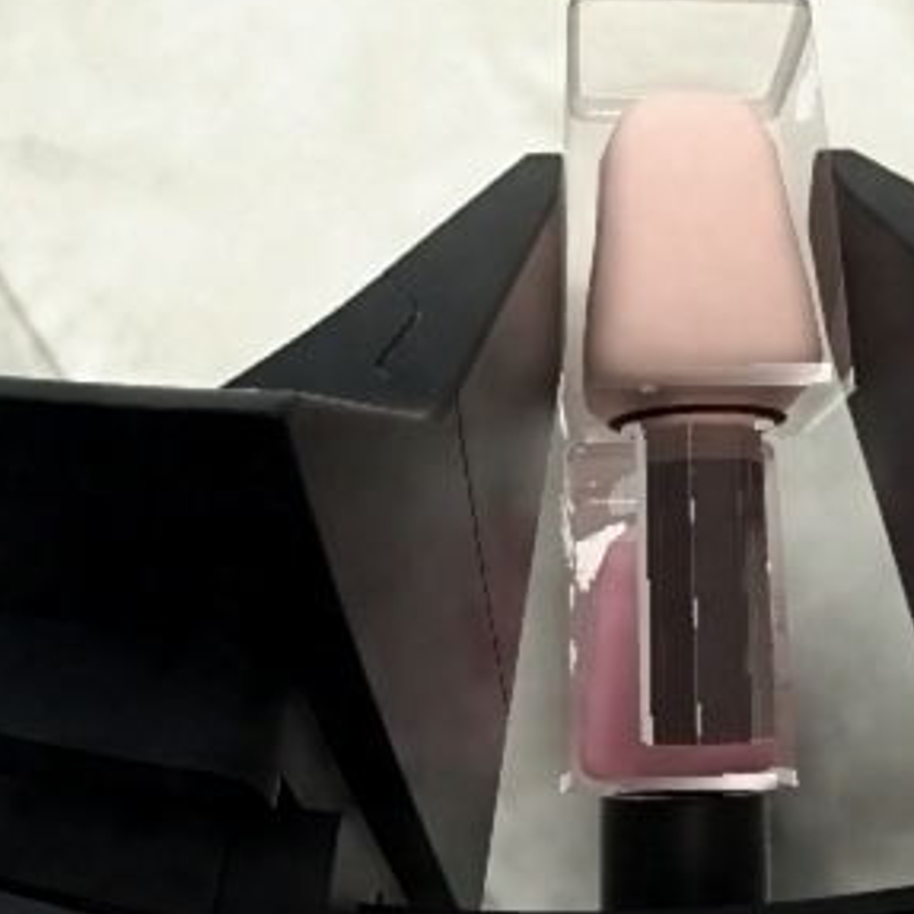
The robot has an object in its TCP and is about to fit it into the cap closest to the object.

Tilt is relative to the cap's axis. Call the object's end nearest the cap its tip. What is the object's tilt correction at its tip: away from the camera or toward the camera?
The tip needs 7° toward the camera.
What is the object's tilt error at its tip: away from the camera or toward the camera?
The tip is off by 7° away from the camera.
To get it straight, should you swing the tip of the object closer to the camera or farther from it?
closer
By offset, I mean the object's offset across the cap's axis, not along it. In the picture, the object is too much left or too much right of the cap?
Too much right
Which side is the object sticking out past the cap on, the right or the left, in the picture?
right
